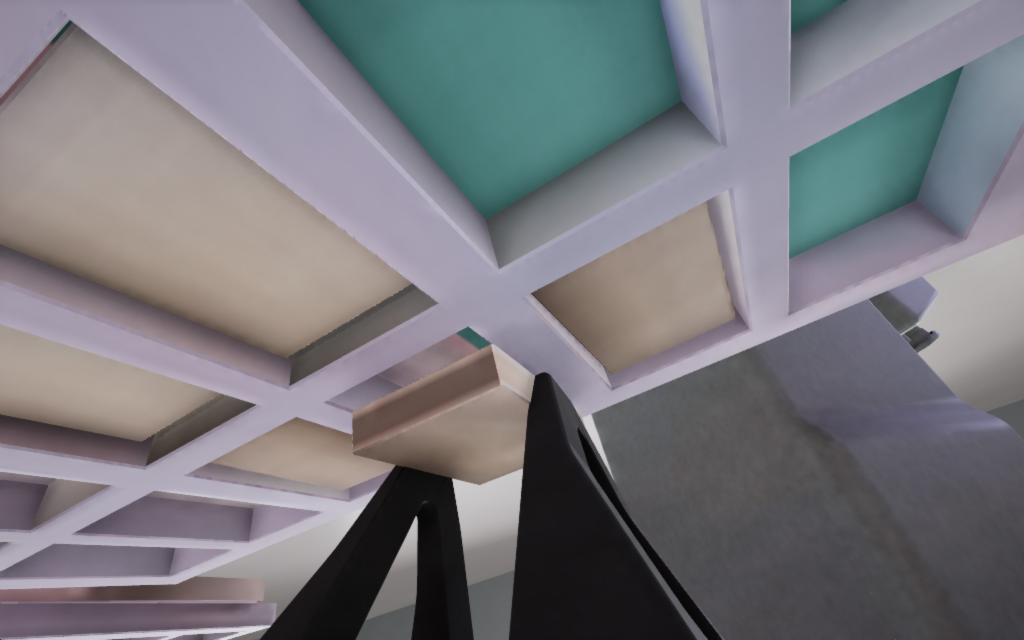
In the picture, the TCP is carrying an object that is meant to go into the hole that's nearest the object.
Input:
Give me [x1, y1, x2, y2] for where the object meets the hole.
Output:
[220, 210, 650, 640]
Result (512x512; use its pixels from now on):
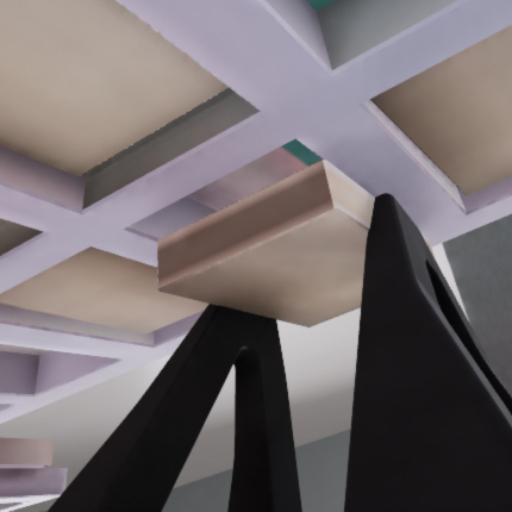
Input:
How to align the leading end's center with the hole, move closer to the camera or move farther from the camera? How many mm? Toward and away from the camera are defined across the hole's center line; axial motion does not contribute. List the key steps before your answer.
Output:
Leading end at (310, 238), hole at (292, 231)
Gap along the axis ≈ 3.8 mm
Pushed straight in, it lands at (307, 223)
Its miss has a component of 4.6 px closer to the camera
Scale that way ≈ 2.03 px/mm
Offset = 4.6 / 2.03 = 2.3 mm
Final answer: 2.3 mm farther
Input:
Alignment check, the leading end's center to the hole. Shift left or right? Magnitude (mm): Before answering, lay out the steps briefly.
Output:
Leading end at (310, 238), hole at (292, 231)
Gap along the axis ≈ 3.8 mm
Pushed straight in, it lands at (307, 223)
Its miss has a component of 16.8 px right
Scale that way ≈ 4.51 px/mm
Offset = 16.8 / 4.51 = 3.7 mm
Final answer: 3.7 mm left
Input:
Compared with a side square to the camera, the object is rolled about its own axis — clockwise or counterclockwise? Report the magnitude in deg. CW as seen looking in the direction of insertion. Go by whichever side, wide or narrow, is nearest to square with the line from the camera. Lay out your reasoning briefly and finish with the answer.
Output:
Across its leading end, its midline runs from (241, 269) to (386, 205)
Square to the camera, that would run from (224, 257) to (393, 220)
So it's rolled about 27° counterclockwise
Final answer: 27 deg counterclockwise
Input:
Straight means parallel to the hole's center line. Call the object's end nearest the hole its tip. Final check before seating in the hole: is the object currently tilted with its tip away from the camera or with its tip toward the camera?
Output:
It is tilted with its tip 2° toward the camera.
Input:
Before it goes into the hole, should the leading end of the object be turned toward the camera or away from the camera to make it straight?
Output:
away
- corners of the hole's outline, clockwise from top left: (124, 229), (295, 138), (419, 232), (289, 288)
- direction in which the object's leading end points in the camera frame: [-0.22, -0.80, 0.56]
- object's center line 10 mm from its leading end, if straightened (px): (318, 282)
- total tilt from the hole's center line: 2 deg
